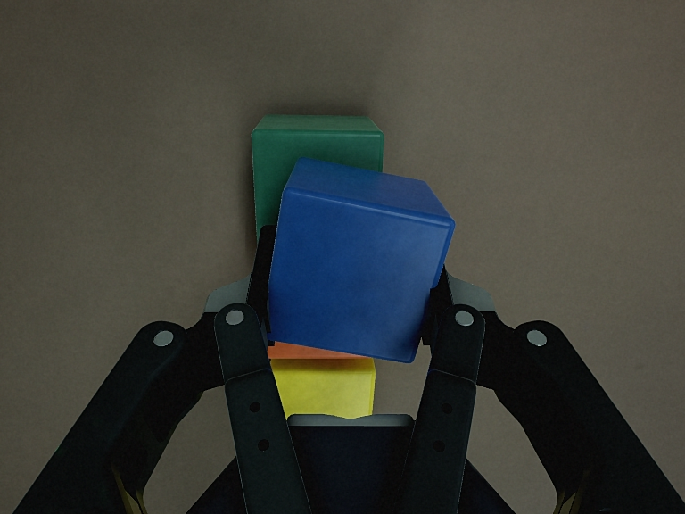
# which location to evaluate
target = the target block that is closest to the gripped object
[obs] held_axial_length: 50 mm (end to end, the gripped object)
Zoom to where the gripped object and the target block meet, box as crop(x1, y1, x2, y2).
crop(240, 40, 570, 370)
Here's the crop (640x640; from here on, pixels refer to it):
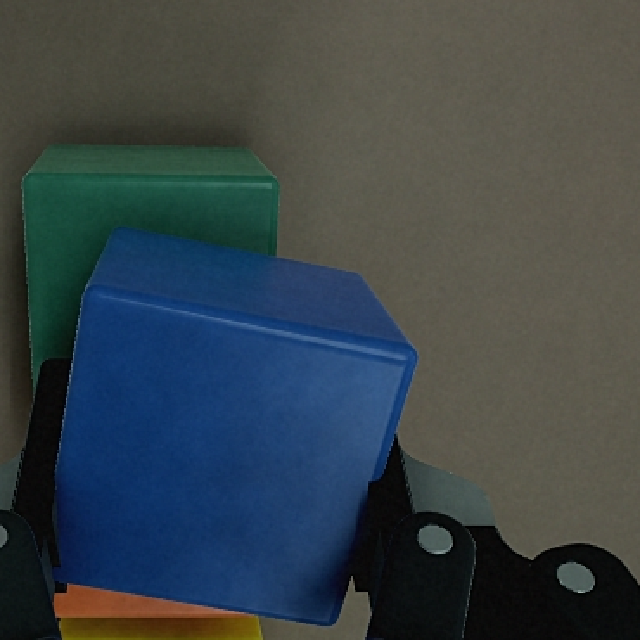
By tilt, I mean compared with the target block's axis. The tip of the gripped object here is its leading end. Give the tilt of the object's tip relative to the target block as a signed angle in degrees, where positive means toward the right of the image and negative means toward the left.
+3°
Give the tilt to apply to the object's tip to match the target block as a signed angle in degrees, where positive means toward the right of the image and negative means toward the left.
-3°
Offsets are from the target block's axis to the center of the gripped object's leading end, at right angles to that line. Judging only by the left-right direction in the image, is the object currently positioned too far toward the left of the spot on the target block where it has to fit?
No
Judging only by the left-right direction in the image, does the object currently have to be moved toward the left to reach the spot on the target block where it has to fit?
Yes
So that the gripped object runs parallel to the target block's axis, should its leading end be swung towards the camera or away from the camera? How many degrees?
2 degrees towards
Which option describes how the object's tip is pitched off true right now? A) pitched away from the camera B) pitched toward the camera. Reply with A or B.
A
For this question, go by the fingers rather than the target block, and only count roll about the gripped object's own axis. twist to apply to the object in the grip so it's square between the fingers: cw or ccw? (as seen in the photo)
ccw
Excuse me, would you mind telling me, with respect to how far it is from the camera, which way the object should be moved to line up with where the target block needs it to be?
Nearer the camera
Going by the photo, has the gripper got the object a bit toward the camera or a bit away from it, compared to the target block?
A bit away from the camera, 14.1 mm.
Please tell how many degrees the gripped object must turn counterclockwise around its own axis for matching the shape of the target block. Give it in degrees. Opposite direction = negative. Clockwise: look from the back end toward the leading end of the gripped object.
10
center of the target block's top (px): (152, 302)
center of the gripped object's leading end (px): (214, 367)
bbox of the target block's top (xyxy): [20, 175, 281, 416]
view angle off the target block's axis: 16 degrees
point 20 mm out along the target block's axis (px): (153, 333)
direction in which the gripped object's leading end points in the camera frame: [0.00, -0.38, 0.92]
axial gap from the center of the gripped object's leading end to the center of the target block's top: 4.0 mm
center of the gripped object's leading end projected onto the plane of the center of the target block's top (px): (212, 360)
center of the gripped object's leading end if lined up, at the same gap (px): (152, 308)
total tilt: 4 degrees
